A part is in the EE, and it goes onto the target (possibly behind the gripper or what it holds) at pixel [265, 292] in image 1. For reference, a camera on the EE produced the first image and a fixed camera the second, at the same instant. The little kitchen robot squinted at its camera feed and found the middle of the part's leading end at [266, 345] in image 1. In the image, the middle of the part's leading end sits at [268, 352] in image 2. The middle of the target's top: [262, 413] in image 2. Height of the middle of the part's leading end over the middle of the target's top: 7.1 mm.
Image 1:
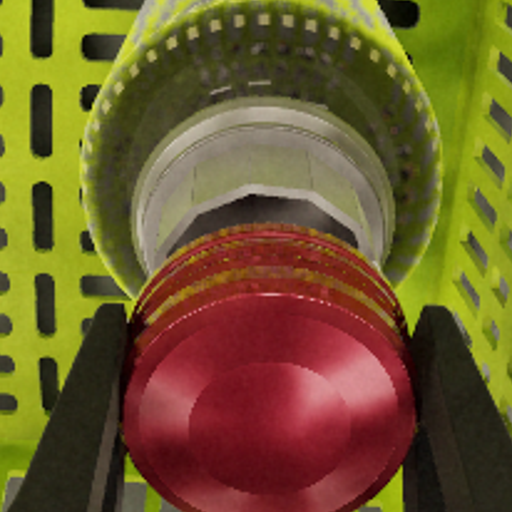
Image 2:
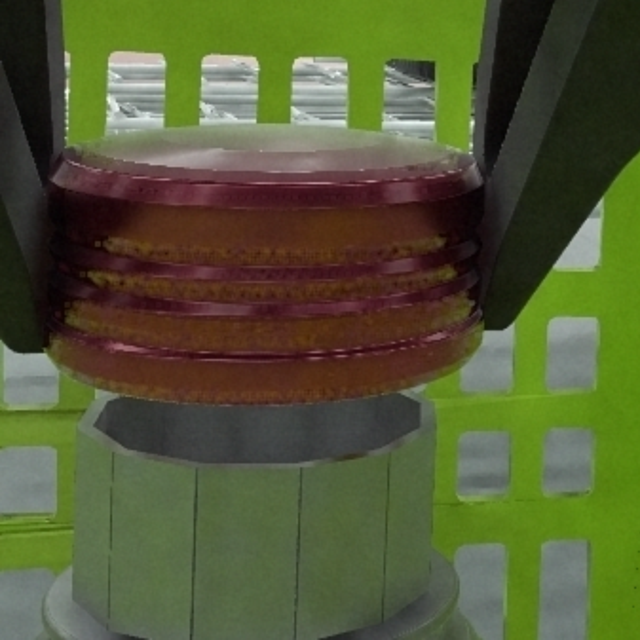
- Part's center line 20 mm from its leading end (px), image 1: [270, 431]
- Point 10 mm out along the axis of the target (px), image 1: [266, 327]
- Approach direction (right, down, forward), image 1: [-0.11, -0.53, 0.84]
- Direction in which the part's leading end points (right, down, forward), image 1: [-0.11, -0.54, 0.84]
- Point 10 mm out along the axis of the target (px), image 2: [266, 310]
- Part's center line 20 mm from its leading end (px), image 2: [275, 137]
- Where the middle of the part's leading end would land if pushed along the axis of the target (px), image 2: [265, 427]
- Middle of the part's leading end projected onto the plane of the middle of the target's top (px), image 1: [265, 320]

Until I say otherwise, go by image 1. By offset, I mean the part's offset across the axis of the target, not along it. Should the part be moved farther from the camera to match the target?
No
